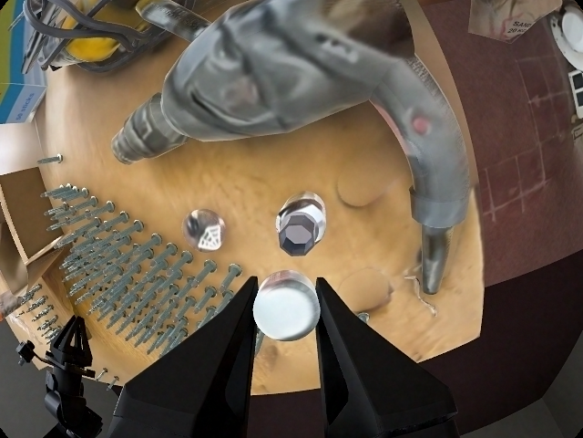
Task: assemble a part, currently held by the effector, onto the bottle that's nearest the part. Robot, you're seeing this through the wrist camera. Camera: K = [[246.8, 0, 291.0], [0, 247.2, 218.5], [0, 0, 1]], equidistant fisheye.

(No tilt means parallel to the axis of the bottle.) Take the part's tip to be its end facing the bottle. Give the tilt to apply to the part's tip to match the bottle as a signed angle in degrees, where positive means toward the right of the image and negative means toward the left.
+3°
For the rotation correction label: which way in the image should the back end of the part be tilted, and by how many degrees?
Left, 3°
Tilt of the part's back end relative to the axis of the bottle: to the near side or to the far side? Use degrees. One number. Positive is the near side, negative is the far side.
20
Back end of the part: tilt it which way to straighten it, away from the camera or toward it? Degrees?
Away from the camera, 20°
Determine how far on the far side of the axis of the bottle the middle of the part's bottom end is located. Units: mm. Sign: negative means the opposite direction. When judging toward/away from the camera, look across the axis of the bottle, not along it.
13.5
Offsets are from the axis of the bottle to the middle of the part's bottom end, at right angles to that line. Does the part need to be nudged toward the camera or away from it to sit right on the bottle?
Toward it
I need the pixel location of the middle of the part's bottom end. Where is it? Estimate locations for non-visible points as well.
(287, 298)
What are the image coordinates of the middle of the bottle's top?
(296, 240)
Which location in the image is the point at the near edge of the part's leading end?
(294, 270)
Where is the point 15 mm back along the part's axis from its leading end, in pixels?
(286, 309)
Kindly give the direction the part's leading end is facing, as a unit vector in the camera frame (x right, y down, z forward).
[0.00, 0.03, 1.00]
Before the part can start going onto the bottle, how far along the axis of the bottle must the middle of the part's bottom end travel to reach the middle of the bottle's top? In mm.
38.1 mm
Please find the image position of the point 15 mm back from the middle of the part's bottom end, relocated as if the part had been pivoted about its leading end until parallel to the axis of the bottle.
(281, 319)
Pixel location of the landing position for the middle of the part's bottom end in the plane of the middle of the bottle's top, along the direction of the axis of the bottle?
(296, 261)
